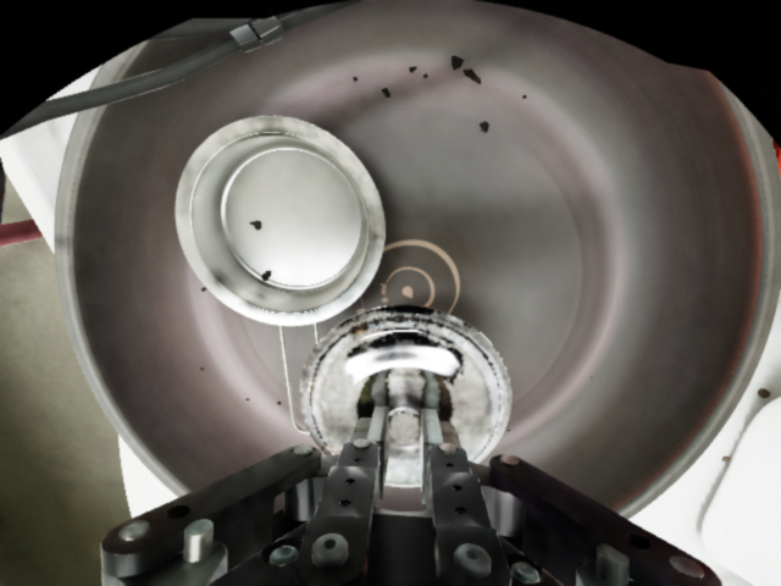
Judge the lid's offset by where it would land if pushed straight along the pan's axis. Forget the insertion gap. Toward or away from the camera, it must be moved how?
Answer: Toward the camera

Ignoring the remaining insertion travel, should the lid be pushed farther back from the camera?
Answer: No.

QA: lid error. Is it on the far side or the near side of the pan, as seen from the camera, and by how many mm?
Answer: Far side, 33 mm
